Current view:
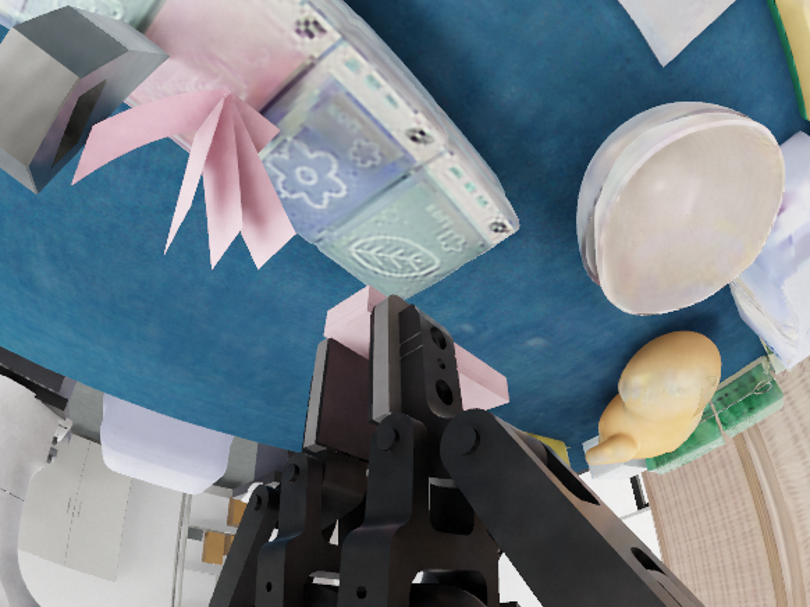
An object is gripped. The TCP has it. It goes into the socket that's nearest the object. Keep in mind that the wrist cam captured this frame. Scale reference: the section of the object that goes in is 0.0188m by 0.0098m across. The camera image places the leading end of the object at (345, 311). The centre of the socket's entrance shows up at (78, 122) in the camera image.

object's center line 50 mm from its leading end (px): (450, 373)
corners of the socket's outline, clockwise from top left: (78, 97), (109, 76), (77, 142), (51, 168)
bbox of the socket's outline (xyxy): [51, 76, 109, 168]
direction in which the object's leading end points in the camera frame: [-0.69, -0.48, -0.55]
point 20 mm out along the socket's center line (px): (140, 167)
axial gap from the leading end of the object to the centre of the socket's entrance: 88 mm
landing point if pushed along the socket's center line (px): (74, 124)
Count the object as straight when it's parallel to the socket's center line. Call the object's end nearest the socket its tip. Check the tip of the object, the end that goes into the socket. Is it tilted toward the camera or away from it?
Away from it
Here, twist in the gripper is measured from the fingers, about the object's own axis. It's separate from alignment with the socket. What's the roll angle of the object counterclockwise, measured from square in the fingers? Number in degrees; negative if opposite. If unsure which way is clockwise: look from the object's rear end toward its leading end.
5
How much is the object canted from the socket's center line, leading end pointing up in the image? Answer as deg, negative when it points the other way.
-1
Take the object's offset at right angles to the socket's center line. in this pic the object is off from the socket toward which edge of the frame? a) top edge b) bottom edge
b
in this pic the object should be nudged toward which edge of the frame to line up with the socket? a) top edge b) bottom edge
a
